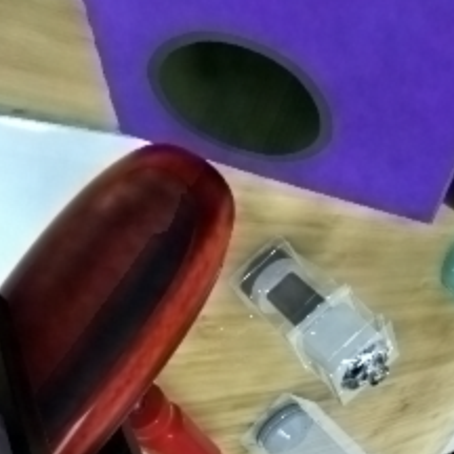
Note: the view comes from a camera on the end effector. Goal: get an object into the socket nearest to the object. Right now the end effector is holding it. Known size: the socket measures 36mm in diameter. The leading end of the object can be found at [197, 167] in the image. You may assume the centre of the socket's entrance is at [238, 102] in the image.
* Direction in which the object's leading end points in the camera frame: [0.53, -0.67, 0.52]
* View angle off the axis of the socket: 56 degrees
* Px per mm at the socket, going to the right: 4.8
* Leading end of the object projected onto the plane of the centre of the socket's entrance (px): [222, 112]

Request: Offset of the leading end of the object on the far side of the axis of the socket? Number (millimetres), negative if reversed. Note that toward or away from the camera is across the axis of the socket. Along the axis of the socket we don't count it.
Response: 6.1

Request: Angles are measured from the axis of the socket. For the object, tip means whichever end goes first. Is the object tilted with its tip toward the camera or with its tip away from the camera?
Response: It's tilted 3° with its tip toward the camera.

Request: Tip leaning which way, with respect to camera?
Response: Toward the camera.

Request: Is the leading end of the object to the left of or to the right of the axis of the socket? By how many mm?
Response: Left, 2.0 mm

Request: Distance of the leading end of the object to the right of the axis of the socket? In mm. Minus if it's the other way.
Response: -2.0

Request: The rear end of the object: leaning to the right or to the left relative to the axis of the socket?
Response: Left

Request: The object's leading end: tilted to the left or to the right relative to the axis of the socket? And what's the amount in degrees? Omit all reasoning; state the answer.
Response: Right, 9 degrees
